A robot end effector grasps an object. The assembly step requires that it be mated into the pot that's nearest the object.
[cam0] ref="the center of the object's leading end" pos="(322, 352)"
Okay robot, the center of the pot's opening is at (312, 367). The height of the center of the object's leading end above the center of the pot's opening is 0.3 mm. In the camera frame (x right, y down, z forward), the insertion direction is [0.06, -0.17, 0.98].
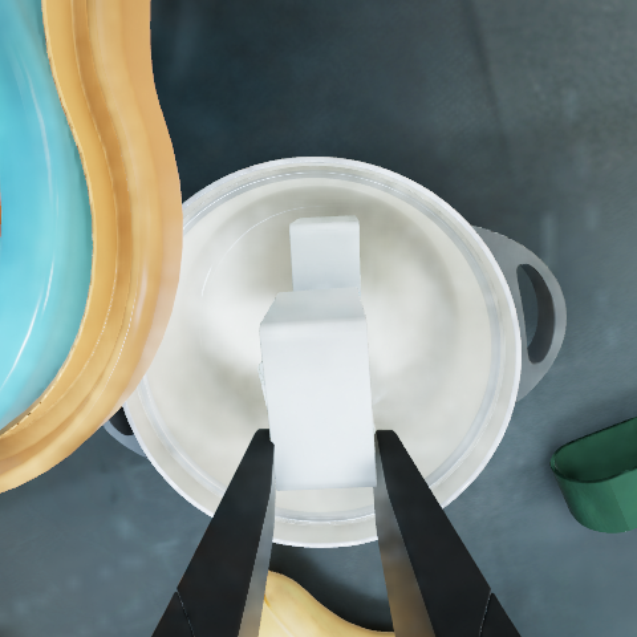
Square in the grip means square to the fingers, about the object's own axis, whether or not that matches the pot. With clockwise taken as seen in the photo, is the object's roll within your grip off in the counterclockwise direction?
Yes
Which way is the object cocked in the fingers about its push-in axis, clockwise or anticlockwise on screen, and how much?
anticlockwise, 5°
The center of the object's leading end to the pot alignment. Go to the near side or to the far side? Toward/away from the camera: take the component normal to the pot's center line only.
far side
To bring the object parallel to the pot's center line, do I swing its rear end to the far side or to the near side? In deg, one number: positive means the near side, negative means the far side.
1
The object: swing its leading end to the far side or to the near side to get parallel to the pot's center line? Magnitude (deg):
far side, 1°
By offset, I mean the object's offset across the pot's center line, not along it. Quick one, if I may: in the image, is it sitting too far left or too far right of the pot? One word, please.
right
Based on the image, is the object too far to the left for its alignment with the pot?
No
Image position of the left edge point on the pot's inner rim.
(118, 344)
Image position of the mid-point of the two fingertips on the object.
(317, 441)
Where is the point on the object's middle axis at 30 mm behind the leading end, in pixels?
(320, 397)
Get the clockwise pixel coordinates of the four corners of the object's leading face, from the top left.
(279, 291), (356, 285), (364, 410), (291, 414)
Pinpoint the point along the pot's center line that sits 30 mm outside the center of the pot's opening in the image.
(305, 413)
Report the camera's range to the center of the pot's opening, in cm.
13.0 cm
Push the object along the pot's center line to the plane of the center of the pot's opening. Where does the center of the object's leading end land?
(322, 352)
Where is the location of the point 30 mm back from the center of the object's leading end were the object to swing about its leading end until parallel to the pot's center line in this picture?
(319, 395)
